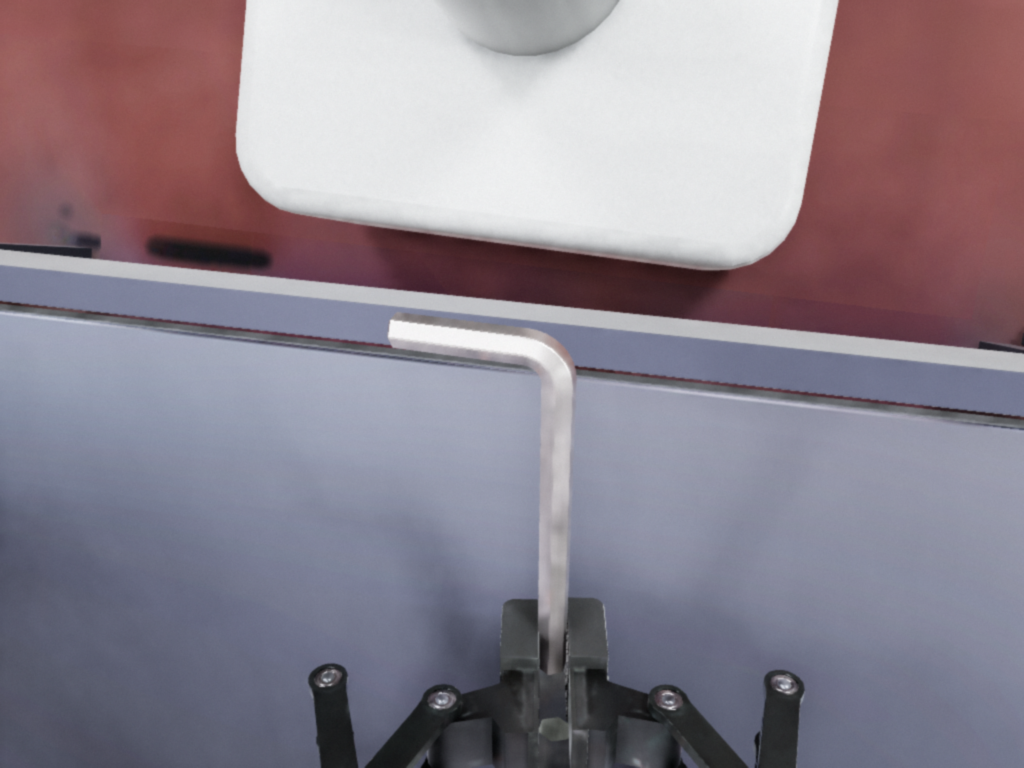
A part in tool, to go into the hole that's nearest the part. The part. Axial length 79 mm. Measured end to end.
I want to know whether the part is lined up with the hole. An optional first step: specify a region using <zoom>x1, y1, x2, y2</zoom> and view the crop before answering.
<zoom>370, 478, 660, 768</zoom>
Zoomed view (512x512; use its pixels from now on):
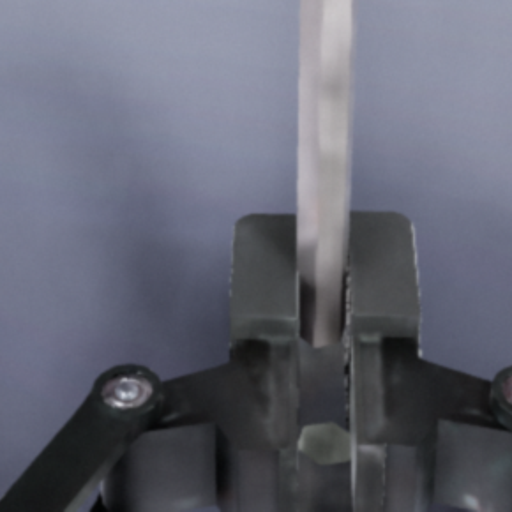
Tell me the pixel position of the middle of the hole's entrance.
(326, 443)
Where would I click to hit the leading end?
(320, 329)
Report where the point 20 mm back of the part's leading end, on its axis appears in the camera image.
(323, 210)
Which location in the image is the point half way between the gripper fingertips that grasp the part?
(320, 263)
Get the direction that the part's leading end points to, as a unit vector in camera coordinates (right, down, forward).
[0.01, 0.85, 0.53]
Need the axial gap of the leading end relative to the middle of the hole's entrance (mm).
13
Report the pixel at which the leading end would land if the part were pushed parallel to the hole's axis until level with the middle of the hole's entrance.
(311, 414)
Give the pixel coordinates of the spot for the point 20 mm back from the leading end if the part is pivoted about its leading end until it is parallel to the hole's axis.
(335, 187)
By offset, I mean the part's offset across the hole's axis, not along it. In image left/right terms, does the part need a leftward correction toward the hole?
No
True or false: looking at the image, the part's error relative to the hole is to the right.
False
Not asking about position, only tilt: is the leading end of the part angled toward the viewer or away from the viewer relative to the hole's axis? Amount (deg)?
12° away
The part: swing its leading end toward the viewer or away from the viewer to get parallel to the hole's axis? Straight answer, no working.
Toward
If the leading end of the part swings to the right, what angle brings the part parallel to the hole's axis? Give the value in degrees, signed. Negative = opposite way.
-3
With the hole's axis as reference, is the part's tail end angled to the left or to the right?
Left
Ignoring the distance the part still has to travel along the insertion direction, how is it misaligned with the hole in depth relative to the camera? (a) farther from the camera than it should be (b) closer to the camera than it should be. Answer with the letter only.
a
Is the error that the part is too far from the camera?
Yes
